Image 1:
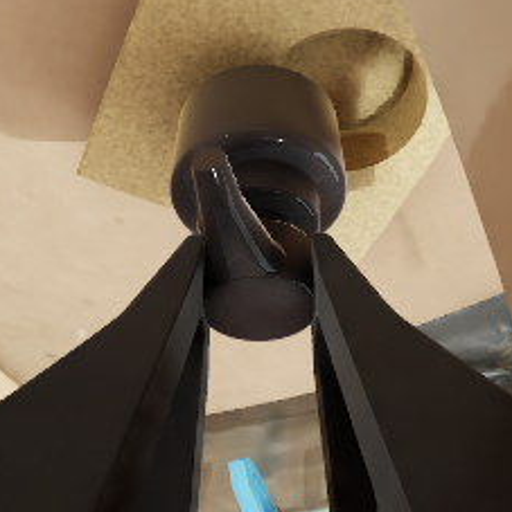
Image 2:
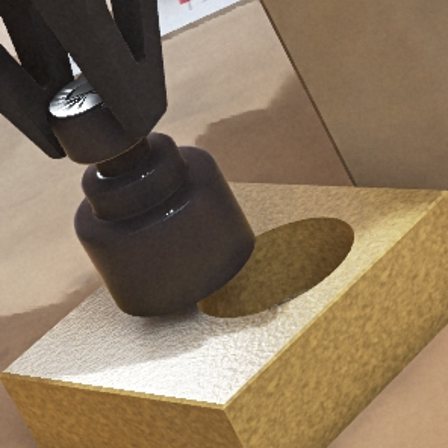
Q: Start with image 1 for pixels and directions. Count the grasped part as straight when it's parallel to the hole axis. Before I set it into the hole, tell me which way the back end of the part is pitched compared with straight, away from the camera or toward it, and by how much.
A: Away from the camera by 4°

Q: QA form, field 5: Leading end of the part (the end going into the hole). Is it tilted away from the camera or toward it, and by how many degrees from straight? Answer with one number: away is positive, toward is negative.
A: -4°

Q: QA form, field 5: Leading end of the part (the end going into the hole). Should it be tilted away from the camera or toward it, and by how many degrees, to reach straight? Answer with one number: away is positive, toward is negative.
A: 4°

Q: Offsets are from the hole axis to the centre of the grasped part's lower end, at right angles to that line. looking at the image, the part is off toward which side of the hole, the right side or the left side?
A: the left side

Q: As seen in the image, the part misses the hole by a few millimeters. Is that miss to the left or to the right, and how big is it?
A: To the left, 19.9 mm

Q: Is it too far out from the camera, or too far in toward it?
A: Too far out from the camera, 1.0 mm.
